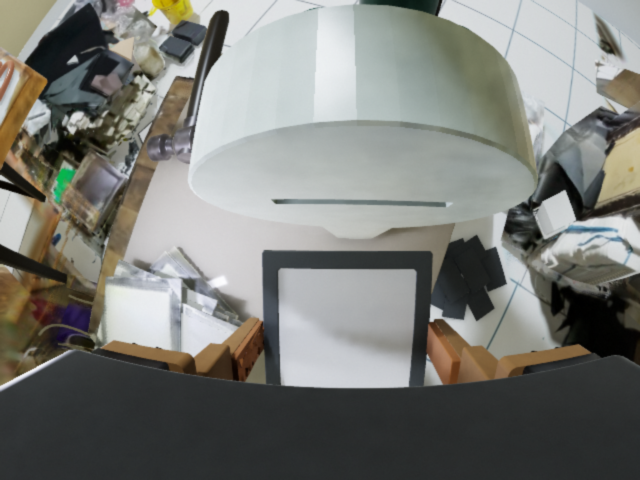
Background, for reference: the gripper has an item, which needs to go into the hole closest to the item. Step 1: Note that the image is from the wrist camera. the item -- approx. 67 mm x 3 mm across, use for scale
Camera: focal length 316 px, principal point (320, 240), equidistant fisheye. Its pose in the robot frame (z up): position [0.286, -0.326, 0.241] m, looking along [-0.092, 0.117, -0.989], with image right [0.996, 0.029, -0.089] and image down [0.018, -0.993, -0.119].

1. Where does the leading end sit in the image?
(347, 250)
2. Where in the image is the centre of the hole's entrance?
(362, 202)
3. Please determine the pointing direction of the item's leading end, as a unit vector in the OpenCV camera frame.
[0.00, -1.00, -0.02]
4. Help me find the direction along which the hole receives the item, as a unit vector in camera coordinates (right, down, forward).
[0.03, -0.99, 0.12]
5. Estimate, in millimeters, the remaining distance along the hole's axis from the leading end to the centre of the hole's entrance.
19 mm
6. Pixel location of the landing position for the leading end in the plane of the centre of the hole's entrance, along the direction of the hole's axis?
(348, 202)
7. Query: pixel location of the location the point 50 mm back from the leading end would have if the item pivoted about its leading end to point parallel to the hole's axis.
(343, 377)
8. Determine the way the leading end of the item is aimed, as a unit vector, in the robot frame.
[-0.01, 0.99, 0.14]
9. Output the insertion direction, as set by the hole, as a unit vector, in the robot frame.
[0.00, 1.00, 0.00]
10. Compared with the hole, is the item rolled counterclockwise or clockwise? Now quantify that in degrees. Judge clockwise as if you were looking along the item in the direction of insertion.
clockwise, 0.6 degrees
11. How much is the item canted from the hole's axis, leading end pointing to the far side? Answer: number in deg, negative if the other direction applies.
-7.9
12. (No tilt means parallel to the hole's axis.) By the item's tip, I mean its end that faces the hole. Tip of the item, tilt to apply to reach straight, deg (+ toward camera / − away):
-7.9°
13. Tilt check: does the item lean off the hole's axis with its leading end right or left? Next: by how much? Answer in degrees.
left, 0.6 degrees
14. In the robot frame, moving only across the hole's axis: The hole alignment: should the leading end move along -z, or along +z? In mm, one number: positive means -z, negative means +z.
0
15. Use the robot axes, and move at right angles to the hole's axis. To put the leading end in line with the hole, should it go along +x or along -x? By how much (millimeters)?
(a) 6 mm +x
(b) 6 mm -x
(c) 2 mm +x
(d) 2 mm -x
a
